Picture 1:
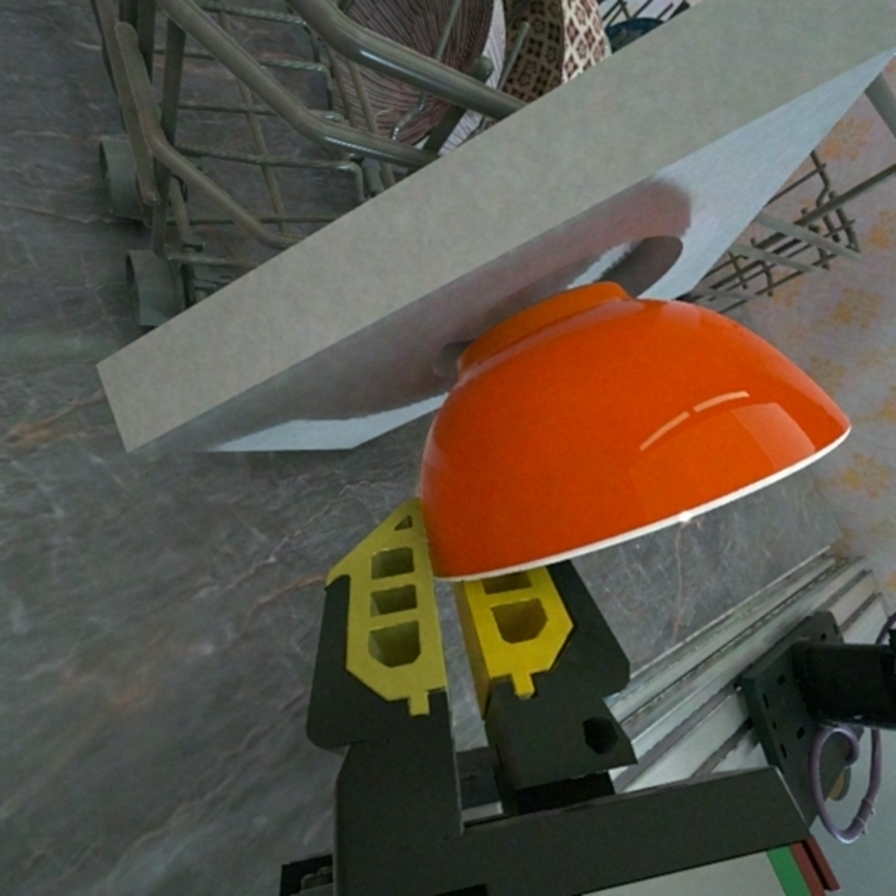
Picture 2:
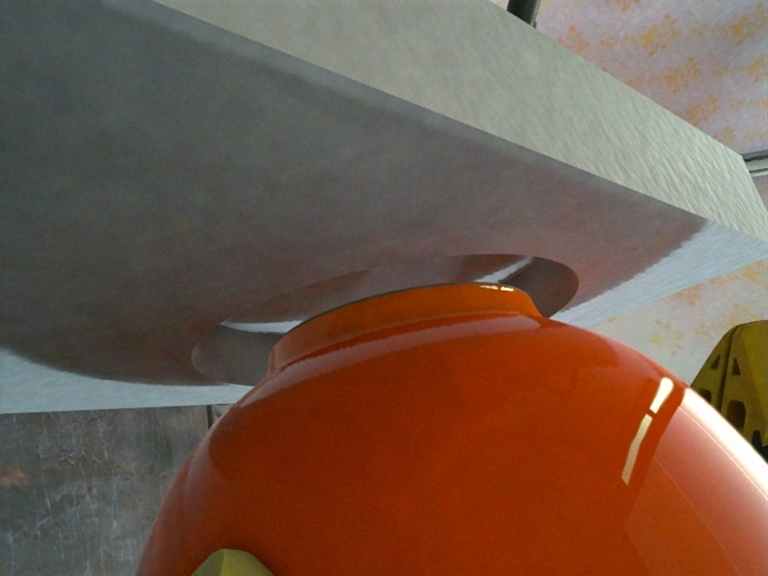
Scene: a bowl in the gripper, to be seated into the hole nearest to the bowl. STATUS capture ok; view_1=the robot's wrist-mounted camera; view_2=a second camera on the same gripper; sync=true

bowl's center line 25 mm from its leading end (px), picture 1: [566, 402]
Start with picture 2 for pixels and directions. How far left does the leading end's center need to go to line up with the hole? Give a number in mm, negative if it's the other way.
3
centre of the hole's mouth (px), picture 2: [389, 335]
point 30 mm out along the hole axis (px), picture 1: [587, 402]
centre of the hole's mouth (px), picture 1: [550, 320]
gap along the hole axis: 3 mm
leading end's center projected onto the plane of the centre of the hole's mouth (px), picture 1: [531, 321]
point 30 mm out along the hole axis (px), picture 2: [417, 471]
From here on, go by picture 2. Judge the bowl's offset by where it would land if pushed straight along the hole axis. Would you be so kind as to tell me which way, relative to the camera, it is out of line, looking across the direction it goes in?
Toward the camera
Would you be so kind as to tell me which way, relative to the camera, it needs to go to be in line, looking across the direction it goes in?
Away from the camera
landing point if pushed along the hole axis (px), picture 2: [398, 318]
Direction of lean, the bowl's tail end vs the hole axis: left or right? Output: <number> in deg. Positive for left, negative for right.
0
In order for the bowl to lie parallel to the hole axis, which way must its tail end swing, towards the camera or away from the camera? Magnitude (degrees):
1° away
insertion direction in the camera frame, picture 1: [-0.38, -0.92, 0.08]
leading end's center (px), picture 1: [535, 329]
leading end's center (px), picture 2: [401, 332]
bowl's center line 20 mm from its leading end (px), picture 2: [422, 429]
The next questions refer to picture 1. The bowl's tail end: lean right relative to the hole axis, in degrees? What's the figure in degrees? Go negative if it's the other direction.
-1
